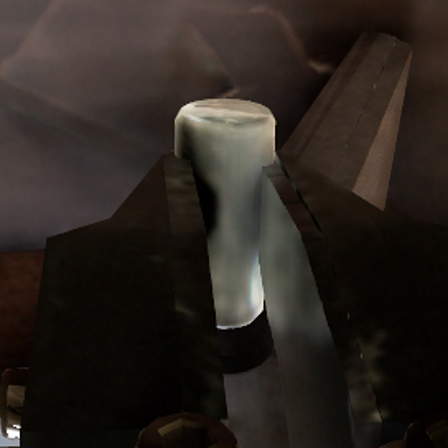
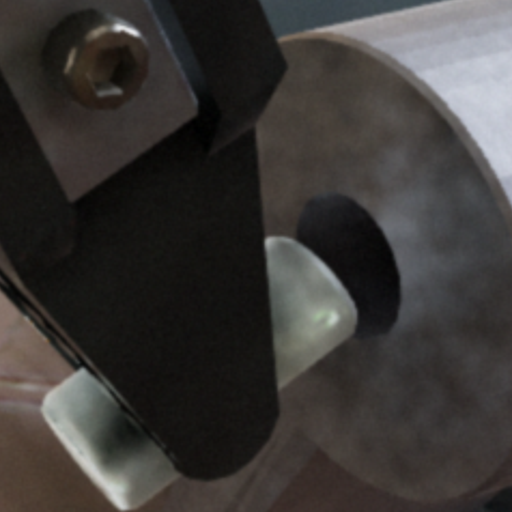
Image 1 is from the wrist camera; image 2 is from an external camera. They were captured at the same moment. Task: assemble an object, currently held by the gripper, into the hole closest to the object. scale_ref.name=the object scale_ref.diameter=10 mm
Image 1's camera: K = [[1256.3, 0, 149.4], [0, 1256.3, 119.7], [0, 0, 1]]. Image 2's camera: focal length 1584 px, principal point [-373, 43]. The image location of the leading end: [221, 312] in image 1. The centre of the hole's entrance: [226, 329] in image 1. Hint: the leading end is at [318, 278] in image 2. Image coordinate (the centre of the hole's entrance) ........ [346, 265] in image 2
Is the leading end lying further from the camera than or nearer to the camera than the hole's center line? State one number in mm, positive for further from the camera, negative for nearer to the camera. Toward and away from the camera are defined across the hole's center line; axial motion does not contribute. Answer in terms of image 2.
-0.5
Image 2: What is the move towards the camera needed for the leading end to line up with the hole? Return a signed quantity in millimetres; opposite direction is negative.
-0.5
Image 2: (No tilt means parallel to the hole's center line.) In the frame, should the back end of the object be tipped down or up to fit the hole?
up
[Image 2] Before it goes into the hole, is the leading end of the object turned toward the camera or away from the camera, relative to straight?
toward
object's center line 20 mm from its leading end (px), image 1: [224, 133]
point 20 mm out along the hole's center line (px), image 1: [231, 206]
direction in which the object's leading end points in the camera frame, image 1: [0.00, 0.95, 0.30]
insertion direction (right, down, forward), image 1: [0.02, 0.71, 0.71]
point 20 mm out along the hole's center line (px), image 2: [111, 327]
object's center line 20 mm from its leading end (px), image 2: [105, 439]
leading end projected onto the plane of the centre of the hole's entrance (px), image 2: [351, 270]
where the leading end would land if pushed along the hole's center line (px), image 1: [220, 328]
